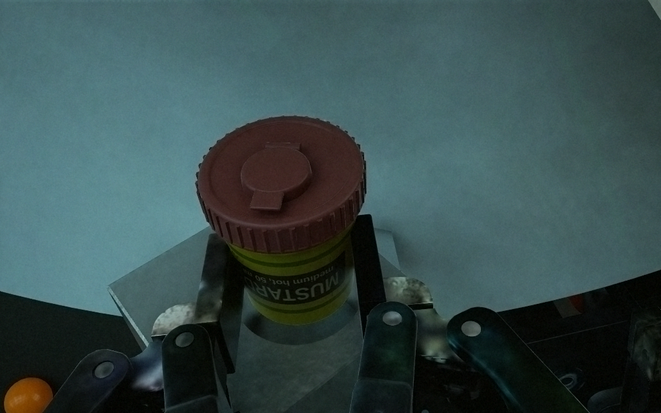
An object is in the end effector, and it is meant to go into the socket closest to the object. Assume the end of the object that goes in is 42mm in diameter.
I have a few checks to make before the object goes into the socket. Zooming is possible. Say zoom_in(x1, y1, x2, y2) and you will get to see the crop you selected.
zoom_in(140, 83, 470, 413)
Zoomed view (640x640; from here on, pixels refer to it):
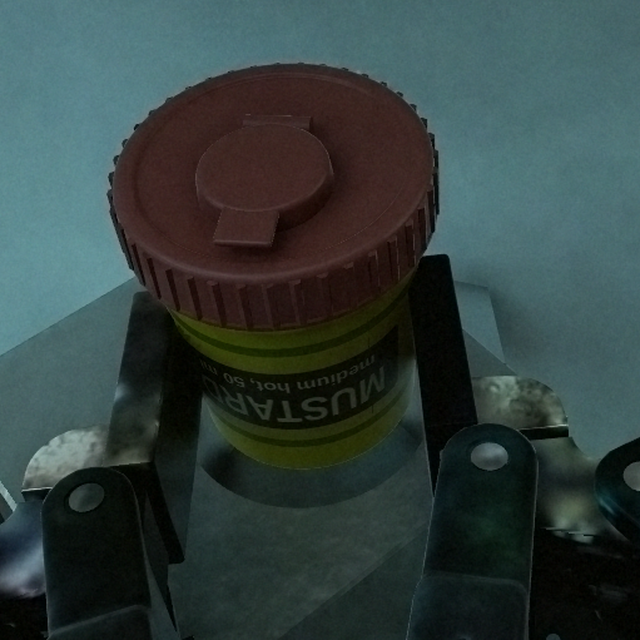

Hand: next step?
It's lined up and straight, so push it straight in.

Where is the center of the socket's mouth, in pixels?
(307, 395)

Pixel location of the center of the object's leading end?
(311, 382)

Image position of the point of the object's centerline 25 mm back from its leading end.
(295, 291)

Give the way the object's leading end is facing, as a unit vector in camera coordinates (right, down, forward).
[0.07, 0.69, 0.72]

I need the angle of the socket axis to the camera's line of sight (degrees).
36

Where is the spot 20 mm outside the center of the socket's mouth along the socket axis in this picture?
(296, 326)

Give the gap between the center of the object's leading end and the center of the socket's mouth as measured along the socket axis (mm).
2.7

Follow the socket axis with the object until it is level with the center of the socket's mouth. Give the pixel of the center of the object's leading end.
(312, 391)

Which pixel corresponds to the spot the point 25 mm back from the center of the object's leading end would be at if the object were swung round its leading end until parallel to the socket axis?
(296, 291)

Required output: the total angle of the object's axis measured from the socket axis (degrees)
1
